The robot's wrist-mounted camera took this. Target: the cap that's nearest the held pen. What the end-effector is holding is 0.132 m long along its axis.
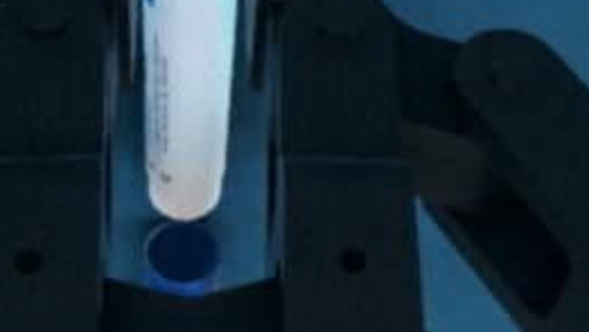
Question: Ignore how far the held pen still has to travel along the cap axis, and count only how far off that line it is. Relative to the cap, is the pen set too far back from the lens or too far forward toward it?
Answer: Too far back from the lens, 2.4 mm.
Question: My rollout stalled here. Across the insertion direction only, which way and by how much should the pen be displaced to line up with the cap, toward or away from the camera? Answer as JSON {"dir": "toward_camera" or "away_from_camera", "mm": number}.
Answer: {"dir": "toward_camera", "mm": 2.4}
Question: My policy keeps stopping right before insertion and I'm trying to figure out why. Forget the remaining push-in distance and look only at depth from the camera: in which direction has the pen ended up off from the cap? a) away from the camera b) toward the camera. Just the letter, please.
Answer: a
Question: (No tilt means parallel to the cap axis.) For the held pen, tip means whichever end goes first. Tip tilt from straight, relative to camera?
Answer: 6.0° away from the camera.
